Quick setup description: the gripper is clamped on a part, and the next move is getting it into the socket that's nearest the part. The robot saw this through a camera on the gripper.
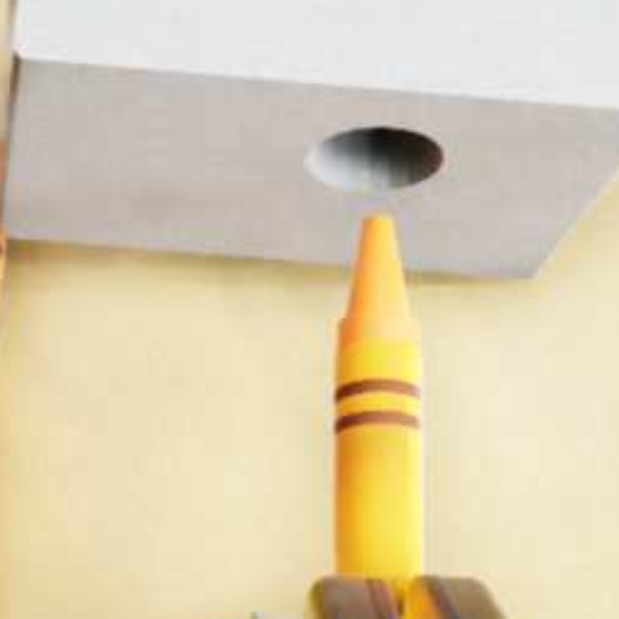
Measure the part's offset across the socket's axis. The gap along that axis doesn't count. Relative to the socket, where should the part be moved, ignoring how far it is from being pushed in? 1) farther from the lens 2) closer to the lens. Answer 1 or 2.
2

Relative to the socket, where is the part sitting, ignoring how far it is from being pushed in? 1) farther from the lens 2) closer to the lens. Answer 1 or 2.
1

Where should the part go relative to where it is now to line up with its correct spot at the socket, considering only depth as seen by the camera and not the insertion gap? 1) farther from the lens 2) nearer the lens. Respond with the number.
2
